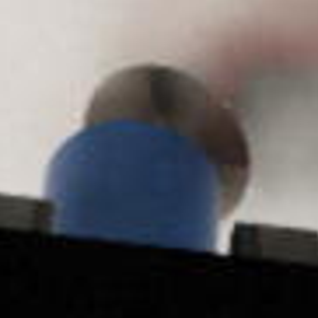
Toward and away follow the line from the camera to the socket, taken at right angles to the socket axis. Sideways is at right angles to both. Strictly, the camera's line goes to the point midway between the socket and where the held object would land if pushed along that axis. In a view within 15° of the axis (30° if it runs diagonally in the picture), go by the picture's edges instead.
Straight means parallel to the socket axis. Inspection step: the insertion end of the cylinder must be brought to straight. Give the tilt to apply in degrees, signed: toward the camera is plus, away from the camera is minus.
6°
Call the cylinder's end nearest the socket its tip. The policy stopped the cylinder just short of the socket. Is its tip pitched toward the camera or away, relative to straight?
Its tip is pitched away from the camera.
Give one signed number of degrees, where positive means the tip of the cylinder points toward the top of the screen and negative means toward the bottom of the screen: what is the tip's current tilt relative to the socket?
24
